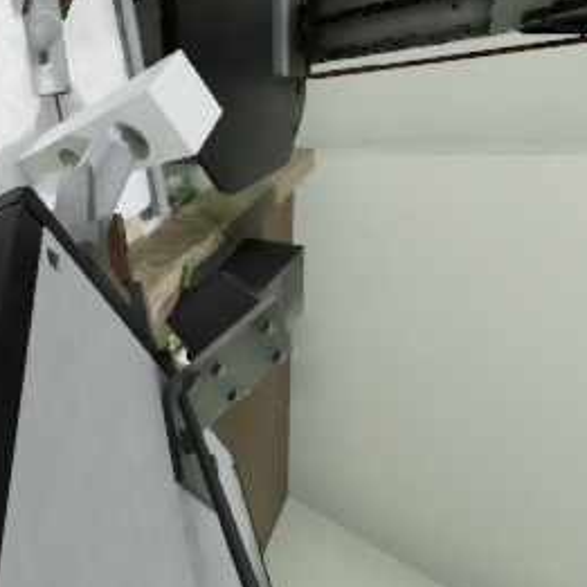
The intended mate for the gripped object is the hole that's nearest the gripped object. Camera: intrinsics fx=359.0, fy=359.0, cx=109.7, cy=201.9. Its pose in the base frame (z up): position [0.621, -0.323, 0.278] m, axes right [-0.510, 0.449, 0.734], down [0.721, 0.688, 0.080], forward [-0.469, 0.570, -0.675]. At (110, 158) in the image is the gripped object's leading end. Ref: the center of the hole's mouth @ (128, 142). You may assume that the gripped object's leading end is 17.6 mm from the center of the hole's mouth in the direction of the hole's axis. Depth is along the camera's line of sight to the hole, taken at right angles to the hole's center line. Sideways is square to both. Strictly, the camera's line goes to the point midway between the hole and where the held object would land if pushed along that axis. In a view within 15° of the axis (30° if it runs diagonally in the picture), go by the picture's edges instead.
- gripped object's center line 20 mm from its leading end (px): (99, 182)
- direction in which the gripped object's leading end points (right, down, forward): [0.30, -0.71, 0.64]
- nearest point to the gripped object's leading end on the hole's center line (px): (113, 162)
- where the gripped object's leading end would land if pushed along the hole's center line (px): (125, 139)
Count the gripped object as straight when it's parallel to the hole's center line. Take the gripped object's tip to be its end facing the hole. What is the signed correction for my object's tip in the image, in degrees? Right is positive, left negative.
8°
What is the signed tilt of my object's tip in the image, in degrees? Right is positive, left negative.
-8°
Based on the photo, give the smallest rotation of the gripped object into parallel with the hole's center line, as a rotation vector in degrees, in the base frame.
[0, 15, 1]
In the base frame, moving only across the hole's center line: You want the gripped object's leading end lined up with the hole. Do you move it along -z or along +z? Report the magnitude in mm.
+z, 0.6 mm
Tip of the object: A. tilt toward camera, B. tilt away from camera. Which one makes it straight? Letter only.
A
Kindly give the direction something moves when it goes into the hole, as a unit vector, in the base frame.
[-1.00, 0.00, 0.00]
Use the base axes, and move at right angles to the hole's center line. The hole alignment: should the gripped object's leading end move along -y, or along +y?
+y
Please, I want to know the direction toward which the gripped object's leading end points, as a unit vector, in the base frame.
[-0.96, 0.01, -0.26]
